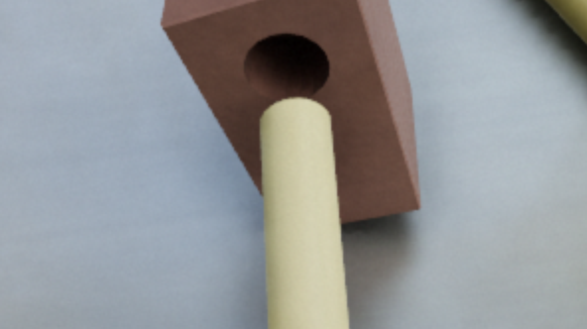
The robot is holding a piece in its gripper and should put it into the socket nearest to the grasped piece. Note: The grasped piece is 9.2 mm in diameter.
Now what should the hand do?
Tilt the piece's back end 5° left and 6° towards the camera, pivoting on its leading end. Shift the piece 1 mm left. Then push it straight in.
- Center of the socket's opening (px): (286, 69)
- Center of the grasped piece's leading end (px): (294, 118)
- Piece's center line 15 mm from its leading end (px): (301, 218)
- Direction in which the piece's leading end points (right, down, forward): [-0.04, -0.91, 0.41]
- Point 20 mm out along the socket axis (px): (281, 184)
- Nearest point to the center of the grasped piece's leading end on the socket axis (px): (284, 114)
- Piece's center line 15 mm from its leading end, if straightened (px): (291, 210)
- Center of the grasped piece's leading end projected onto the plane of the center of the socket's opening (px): (296, 73)
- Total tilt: 8°
